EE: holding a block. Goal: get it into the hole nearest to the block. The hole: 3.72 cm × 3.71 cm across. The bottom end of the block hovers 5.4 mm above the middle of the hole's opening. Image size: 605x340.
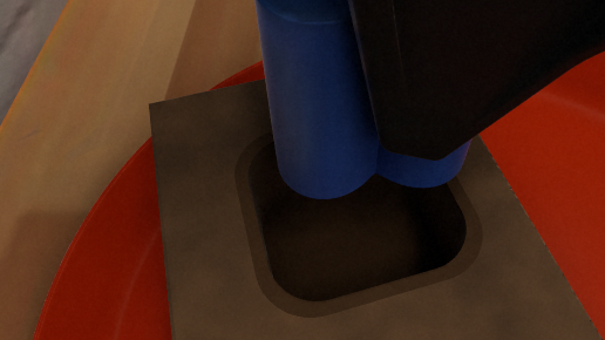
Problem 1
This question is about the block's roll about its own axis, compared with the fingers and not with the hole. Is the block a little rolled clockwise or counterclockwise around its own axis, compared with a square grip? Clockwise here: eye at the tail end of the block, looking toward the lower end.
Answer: clockwise
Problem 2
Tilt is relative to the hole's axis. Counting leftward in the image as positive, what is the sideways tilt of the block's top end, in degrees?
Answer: -1.7°
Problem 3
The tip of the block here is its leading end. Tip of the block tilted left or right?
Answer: Left
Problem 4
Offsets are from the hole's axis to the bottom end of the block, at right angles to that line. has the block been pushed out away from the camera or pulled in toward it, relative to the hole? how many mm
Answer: pushed out away from the camera, 15 mm
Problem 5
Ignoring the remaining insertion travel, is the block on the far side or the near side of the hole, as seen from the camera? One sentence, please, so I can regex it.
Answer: It is on the far side.
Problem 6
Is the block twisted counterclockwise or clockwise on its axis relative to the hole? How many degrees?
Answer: 8.6° clockwise
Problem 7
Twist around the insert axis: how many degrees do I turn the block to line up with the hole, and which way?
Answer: 8.6°, counterclockwise
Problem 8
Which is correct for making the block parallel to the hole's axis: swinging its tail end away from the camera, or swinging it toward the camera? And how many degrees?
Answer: 0.4° away
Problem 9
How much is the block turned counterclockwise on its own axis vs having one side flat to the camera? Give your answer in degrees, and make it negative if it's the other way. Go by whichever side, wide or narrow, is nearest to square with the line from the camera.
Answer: 12.3
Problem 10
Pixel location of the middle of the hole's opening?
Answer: (352, 197)
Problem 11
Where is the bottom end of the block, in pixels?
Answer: (363, 119)
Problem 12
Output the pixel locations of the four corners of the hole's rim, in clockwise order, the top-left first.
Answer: (240, 148), (408, 108), (483, 254), (279, 314)
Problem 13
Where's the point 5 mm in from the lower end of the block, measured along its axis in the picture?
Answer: (364, 102)
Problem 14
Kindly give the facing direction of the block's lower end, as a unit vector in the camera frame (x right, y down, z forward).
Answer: [-0.01, 0.61, 0.79]
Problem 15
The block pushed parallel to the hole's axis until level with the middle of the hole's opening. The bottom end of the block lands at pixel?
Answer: (363, 136)
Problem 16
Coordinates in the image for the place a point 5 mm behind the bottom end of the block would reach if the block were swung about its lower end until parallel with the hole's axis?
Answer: (364, 102)
